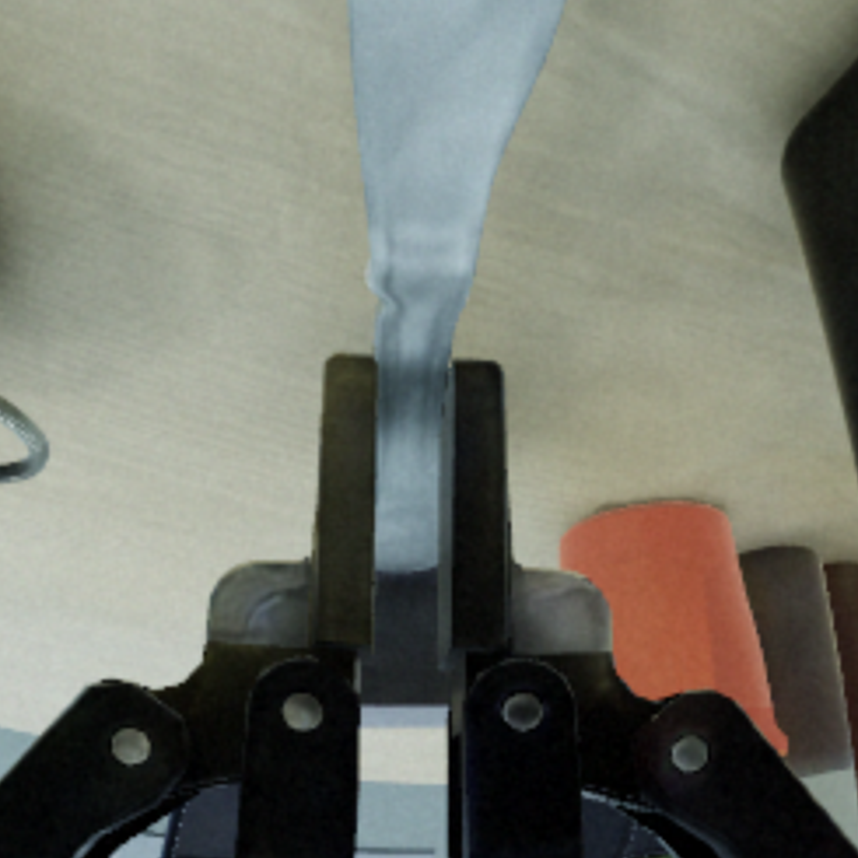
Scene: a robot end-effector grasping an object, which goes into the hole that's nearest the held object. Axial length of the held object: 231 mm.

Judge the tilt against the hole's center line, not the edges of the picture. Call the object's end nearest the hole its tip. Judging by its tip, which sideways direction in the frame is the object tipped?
Right

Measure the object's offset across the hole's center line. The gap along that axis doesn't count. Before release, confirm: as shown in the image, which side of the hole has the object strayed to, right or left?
Left

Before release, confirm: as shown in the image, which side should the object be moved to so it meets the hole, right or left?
Right
